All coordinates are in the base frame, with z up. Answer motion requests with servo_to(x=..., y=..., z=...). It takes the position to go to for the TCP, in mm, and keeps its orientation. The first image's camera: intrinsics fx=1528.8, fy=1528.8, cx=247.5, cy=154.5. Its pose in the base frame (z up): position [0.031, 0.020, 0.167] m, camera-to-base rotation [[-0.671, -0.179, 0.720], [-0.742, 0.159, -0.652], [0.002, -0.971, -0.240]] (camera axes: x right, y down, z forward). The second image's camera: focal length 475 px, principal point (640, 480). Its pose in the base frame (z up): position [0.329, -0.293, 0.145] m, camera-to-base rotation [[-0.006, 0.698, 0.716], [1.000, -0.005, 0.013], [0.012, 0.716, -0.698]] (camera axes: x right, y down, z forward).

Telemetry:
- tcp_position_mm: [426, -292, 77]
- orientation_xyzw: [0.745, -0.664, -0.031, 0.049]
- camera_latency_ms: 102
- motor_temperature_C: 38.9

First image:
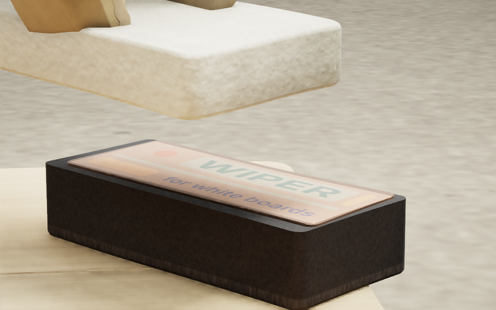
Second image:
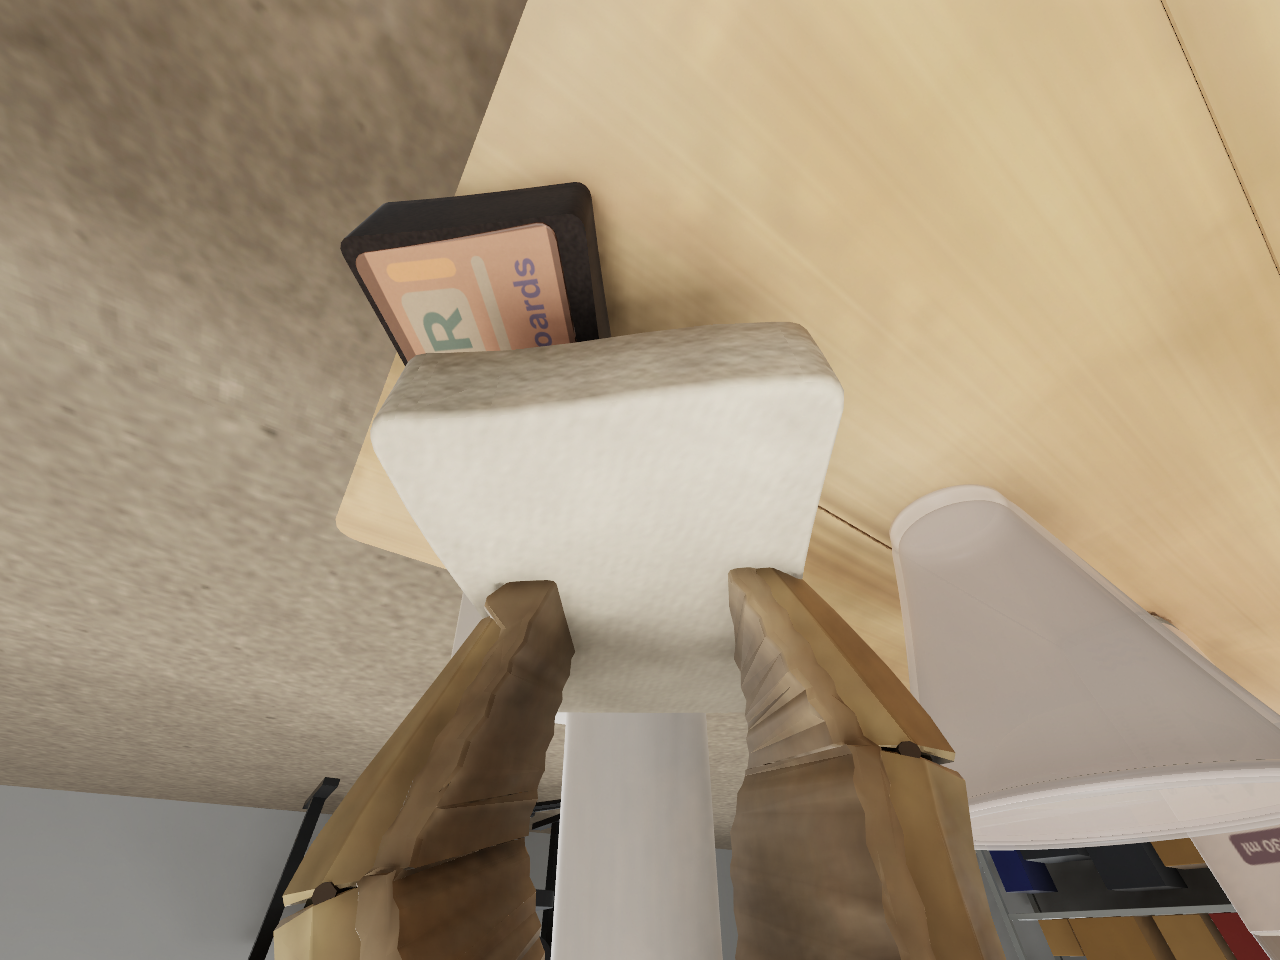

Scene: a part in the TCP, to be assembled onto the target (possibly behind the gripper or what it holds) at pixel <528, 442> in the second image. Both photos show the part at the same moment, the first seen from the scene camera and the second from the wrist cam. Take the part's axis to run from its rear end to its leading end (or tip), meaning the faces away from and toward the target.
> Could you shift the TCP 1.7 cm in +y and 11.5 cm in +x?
servo_to(x=541, y=-275, z=77)
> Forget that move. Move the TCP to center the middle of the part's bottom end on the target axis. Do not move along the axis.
servo_to(x=429, y=-327, z=77)
